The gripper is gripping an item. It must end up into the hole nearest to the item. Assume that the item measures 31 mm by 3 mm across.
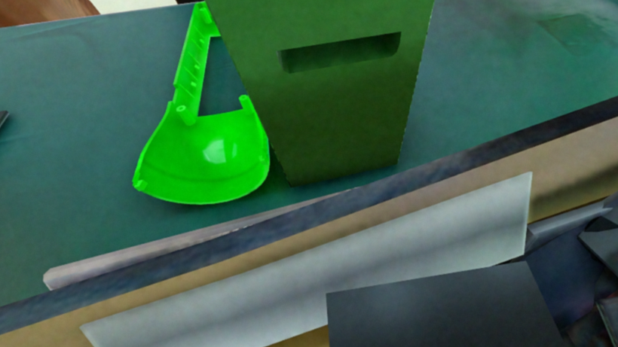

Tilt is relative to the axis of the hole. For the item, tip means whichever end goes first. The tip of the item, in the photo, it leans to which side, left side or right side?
right

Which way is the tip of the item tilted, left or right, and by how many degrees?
Right, 6 degrees

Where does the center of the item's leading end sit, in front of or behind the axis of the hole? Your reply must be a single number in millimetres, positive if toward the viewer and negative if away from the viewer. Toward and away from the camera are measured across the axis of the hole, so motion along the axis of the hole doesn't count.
2.8

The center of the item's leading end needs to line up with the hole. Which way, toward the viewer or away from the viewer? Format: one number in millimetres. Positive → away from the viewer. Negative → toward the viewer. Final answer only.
2.8

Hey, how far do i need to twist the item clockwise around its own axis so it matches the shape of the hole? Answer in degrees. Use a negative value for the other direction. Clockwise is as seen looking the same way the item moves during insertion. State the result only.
2

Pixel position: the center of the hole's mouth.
(341, 53)

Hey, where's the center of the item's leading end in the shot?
(425, 278)

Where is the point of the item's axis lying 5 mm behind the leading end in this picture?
(435, 315)

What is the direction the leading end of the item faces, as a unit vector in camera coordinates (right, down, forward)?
[-0.14, -0.82, 0.55]

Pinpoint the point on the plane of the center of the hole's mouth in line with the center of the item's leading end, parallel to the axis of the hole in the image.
(340, 44)

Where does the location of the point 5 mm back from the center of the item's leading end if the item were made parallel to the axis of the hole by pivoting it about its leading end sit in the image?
(439, 314)

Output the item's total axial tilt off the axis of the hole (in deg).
6°
